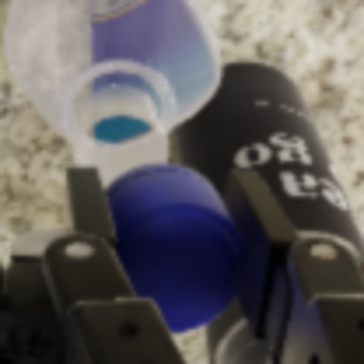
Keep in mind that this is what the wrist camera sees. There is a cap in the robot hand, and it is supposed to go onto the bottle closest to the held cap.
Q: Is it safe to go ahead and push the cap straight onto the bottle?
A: No. Swing the cap's rear end 6° to the left and 14° further from the camera, pivoting on its leading end. Move the cap 7.0 mm to the left and 1.8 mm further from the camera. Then guide it straight on.
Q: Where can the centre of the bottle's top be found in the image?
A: (121, 150)
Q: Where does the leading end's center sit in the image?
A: (157, 226)
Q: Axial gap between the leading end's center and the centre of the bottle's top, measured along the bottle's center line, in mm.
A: 33.4 mm
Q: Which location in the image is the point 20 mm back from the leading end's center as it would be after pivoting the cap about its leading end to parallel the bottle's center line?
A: (163, 289)
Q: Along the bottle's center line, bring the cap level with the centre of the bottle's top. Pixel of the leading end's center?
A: (147, 142)
